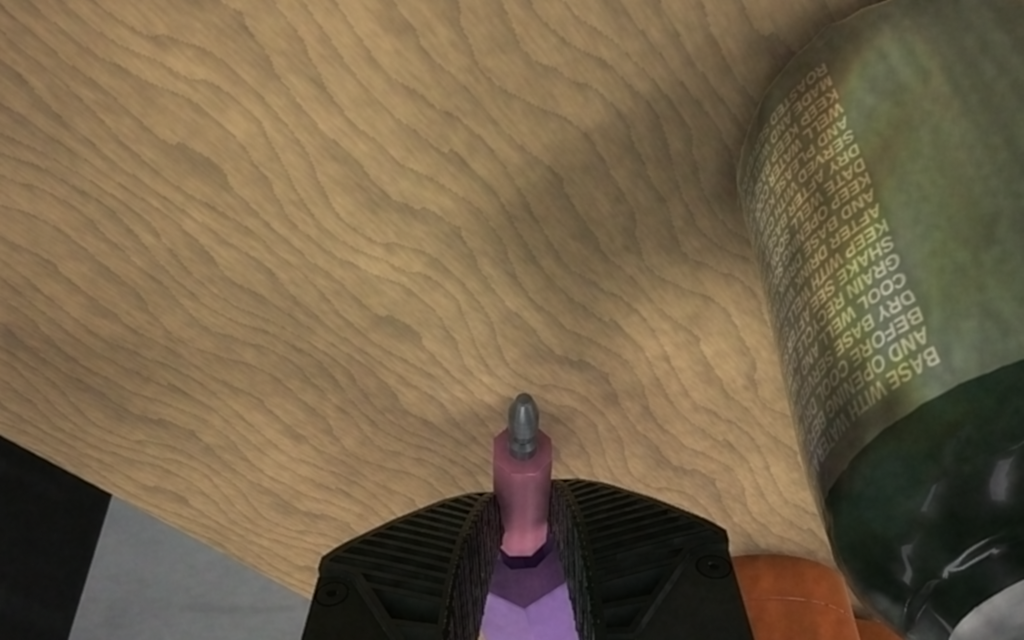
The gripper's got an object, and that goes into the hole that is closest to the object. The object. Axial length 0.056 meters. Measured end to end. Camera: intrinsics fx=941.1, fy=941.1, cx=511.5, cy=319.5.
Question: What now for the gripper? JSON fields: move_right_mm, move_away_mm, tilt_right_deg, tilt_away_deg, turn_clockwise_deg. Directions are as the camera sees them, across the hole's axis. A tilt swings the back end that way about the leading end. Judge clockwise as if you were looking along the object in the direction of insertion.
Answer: {"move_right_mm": 0.1, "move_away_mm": -0.3, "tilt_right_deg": -8, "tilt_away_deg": 5, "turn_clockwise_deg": 0}

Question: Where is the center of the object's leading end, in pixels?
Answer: (519, 532)

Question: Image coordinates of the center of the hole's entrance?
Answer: (522, 541)

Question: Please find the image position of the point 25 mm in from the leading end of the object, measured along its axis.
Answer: (521, 479)

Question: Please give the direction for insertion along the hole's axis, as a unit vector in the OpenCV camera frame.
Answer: [0.15, 0.65, 0.74]

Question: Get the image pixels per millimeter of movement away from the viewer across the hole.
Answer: 3.8

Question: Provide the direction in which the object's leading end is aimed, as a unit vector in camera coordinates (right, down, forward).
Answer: [-0.01, 0.62, 0.78]

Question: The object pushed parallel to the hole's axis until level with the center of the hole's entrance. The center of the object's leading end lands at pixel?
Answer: (522, 540)

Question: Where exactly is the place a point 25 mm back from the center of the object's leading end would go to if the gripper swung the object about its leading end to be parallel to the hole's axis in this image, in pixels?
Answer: (503, 475)
